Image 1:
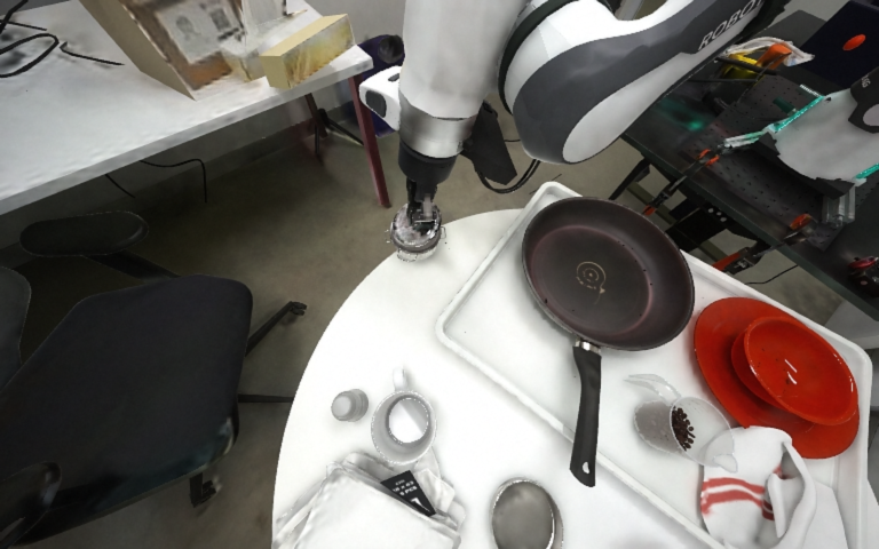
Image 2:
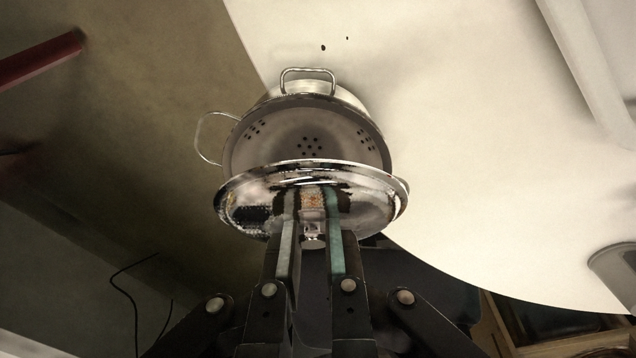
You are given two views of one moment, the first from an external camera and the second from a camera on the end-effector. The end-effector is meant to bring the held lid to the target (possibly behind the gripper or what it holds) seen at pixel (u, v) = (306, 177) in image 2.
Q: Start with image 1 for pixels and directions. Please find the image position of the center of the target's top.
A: (415, 230)
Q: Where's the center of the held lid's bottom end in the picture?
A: (416, 222)
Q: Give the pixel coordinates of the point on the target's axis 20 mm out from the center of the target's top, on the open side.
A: (415, 224)
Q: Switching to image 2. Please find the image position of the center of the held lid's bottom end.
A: (311, 210)
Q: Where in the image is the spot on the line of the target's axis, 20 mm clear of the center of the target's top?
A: (304, 200)
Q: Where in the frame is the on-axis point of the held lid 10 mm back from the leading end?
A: (312, 228)
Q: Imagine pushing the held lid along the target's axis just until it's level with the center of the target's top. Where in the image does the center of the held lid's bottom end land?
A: (313, 175)
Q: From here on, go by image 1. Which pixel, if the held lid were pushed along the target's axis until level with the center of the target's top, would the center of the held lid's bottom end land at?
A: (416, 231)
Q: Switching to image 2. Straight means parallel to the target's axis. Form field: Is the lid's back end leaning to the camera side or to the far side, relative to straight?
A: The back end leans 21° to the far side.
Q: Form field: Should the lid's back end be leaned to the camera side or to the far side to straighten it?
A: The back end should be leaned 21° to the camera side.
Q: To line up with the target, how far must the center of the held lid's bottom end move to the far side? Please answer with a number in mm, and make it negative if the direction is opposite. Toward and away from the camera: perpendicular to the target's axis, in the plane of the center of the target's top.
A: +1.9
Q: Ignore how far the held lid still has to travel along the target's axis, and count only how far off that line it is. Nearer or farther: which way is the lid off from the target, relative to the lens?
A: Nearer
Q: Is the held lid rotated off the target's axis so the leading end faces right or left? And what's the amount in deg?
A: 5° left
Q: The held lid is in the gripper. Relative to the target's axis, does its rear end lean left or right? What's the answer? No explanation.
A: right
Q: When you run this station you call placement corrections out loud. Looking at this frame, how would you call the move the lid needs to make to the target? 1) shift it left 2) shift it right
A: 1
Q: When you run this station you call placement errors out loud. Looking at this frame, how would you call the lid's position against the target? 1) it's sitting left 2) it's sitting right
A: 2
